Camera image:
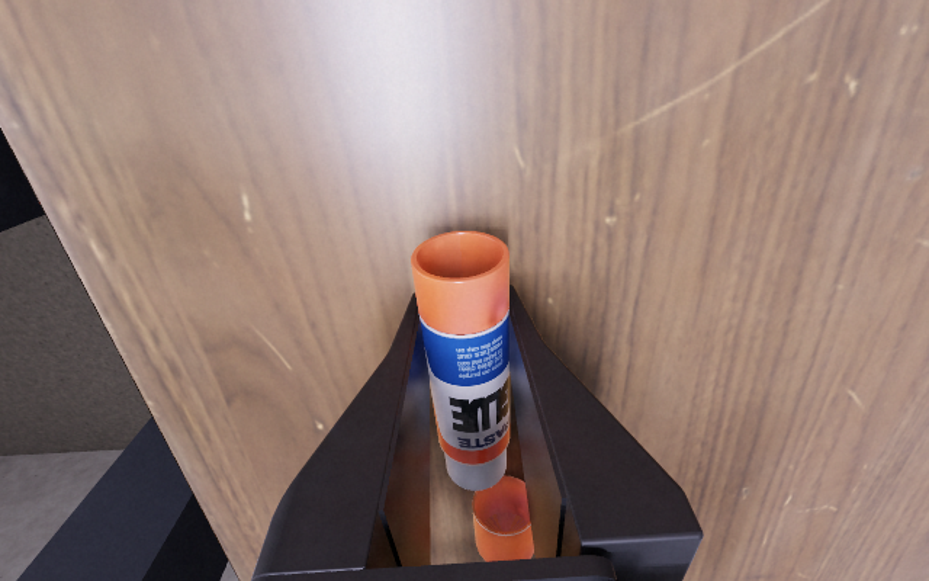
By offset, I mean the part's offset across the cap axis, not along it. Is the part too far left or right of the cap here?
left
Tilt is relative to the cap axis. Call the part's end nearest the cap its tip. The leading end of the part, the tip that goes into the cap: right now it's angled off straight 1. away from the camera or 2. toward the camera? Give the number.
1
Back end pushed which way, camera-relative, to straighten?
Away from the camera.
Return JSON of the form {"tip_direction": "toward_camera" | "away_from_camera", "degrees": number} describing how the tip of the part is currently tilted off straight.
{"tip_direction": "away_from_camera", "degrees": 7.6}
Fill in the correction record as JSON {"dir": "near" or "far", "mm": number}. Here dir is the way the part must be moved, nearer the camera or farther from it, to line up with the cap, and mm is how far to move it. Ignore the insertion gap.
{"dir": "near", "mm": 1.9}
